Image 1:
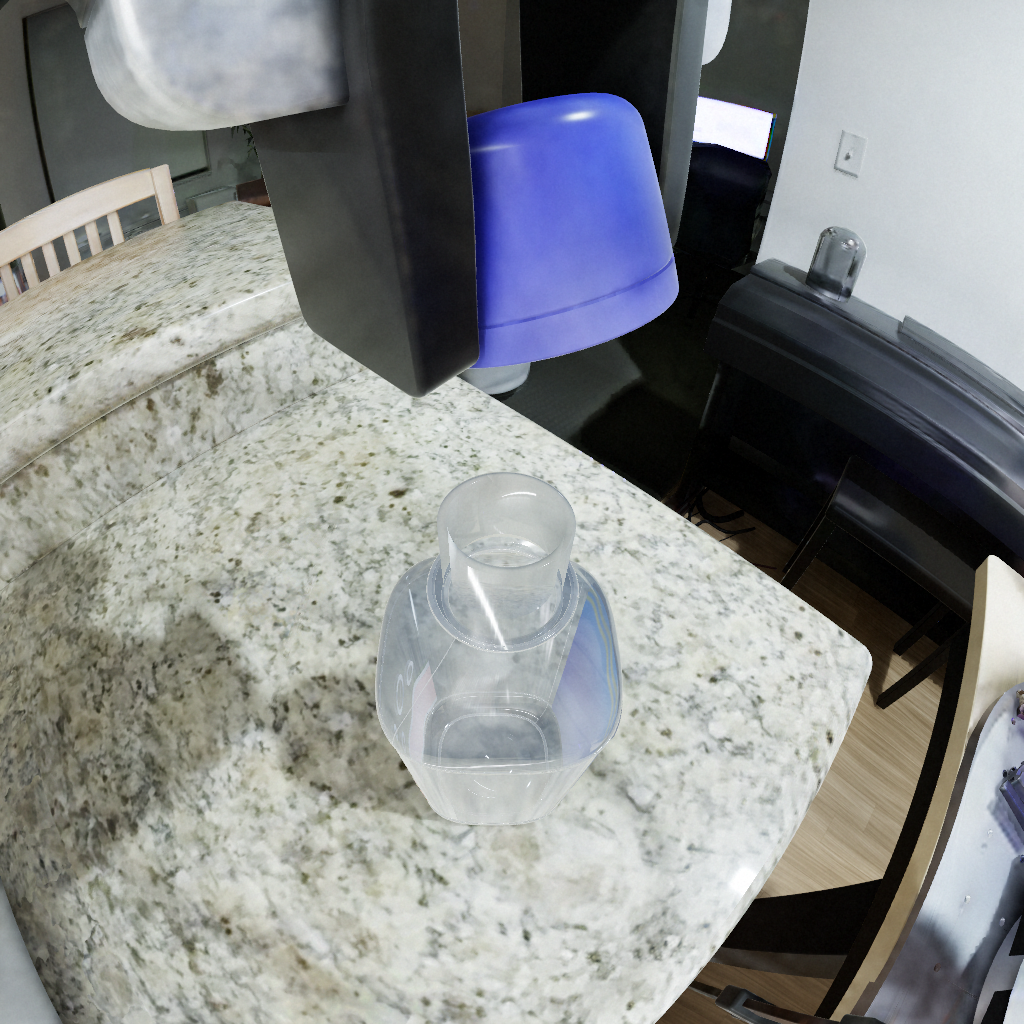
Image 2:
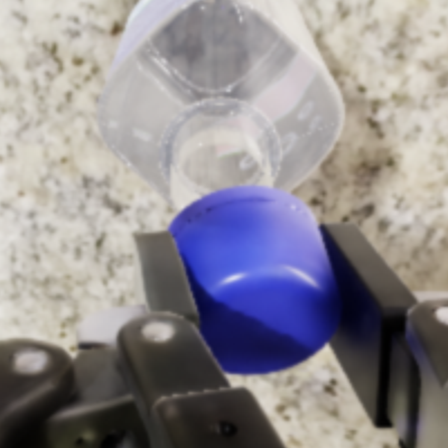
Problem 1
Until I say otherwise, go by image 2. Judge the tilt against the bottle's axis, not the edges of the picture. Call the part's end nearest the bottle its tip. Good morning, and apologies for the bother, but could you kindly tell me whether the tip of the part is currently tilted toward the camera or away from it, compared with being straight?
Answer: Toward

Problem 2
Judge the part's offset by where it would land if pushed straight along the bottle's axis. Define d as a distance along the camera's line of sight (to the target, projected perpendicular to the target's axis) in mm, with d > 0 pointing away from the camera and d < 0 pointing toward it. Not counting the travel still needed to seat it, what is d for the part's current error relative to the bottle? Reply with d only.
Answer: -6

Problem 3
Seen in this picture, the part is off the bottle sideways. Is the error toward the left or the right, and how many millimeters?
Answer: Toward the right, 3 mm

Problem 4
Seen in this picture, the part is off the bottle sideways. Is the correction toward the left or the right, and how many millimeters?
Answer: Toward the left, 3 mm

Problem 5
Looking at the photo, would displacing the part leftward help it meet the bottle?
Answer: Yes

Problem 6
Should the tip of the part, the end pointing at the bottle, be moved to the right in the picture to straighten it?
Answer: Yes

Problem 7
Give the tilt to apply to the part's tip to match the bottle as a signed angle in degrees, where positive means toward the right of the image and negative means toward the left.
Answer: +7°

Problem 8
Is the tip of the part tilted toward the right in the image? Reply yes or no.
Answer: no
